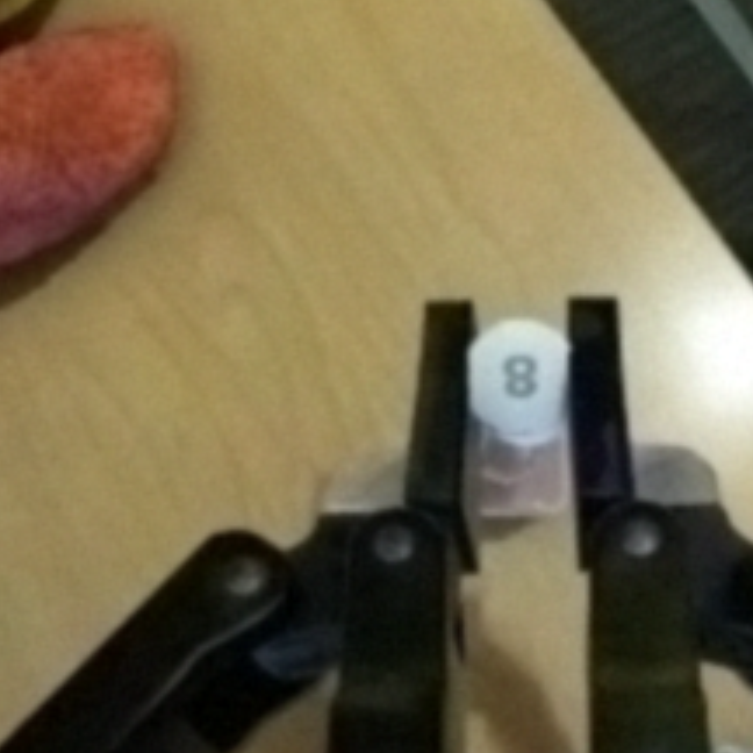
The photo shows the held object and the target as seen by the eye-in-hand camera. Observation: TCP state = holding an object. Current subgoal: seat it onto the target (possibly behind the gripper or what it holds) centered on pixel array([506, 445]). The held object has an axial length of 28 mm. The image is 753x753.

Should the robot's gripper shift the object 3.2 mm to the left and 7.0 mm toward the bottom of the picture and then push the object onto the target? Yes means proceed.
No. Swing the object's tail end 4 degrees to the right and 2 degrees toward the top of the picture, pivoting on its lower end. Then make that move, and guide it straight on.
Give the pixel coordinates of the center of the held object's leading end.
(527, 394)
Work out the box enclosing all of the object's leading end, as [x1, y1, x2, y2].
[475, 344, 579, 445]
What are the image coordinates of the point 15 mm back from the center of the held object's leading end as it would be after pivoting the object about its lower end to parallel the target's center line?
(529, 382)
